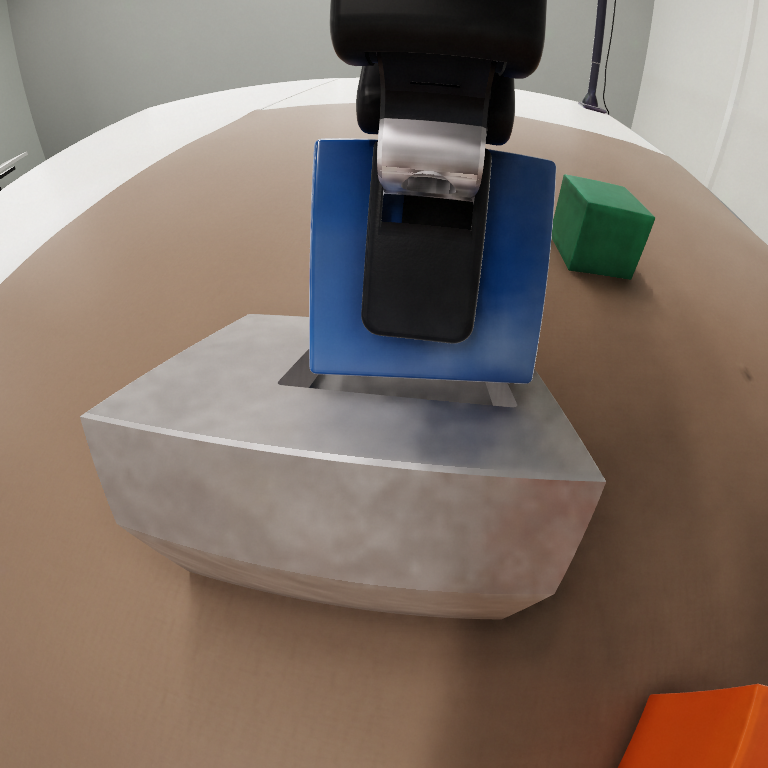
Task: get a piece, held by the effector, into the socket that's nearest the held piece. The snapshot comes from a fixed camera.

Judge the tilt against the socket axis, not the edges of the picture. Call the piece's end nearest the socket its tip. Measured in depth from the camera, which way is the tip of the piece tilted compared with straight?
Toward the camera
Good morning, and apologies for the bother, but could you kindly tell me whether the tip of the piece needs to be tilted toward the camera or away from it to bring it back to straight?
Away
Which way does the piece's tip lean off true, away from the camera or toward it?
Toward
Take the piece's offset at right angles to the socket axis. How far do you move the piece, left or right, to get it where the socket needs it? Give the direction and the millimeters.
3.3 mm left
